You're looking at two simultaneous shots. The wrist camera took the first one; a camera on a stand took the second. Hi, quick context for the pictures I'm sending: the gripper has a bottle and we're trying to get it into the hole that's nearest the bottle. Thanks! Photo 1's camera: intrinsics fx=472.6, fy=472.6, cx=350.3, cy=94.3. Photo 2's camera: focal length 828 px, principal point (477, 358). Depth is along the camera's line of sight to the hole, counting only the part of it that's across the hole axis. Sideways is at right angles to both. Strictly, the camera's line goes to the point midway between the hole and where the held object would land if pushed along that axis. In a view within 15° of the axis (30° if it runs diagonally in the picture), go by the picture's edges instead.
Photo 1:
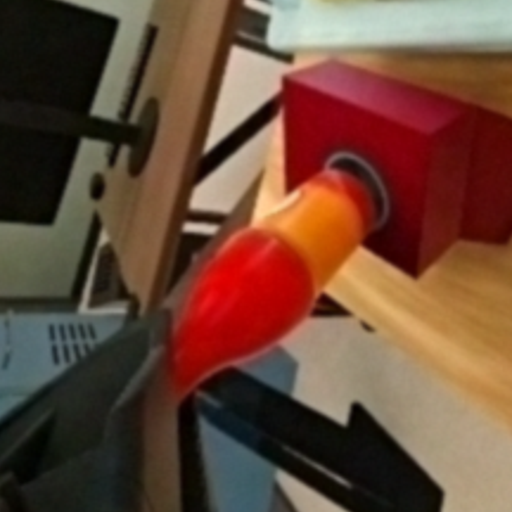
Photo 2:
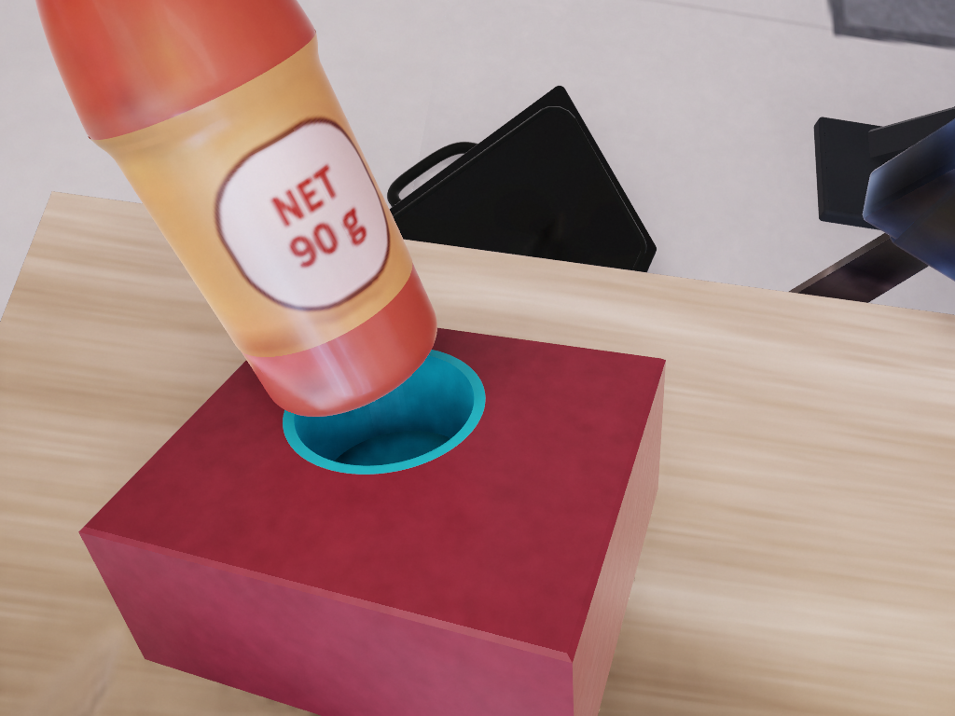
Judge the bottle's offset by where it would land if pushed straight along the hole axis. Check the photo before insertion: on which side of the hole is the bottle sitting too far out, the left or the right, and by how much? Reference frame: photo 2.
The left, 2.9 mm

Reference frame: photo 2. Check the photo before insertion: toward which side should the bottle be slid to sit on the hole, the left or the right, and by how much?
The right, 2.9 mm

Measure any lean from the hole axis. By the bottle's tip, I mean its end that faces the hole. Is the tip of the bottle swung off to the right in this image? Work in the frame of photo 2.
Yes.
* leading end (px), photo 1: (343, 201)
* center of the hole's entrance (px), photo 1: (354, 192)
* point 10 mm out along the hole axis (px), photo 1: (338, 202)
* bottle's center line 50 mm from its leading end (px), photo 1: (273, 271)
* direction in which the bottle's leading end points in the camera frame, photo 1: [0.45, -0.27, 0.85]
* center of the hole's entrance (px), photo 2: (384, 404)
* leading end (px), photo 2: (360, 365)
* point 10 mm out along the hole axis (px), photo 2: (376, 360)
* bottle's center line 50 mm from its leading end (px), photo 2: (215, 102)
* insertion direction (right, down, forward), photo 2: [0.08, 0.81, 0.58]
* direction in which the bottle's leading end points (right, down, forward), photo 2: [0.35, 0.77, 0.53]
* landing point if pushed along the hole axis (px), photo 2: (368, 407)
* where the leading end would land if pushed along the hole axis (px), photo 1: (358, 191)

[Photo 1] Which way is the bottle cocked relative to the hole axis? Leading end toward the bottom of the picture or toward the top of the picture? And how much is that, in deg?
up, 8 deg

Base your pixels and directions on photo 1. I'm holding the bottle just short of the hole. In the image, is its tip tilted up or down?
Up

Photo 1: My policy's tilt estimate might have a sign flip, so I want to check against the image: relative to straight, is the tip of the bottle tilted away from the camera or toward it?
The tip is tilted away from the camera.

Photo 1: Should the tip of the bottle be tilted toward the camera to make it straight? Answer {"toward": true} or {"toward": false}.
{"toward": true}
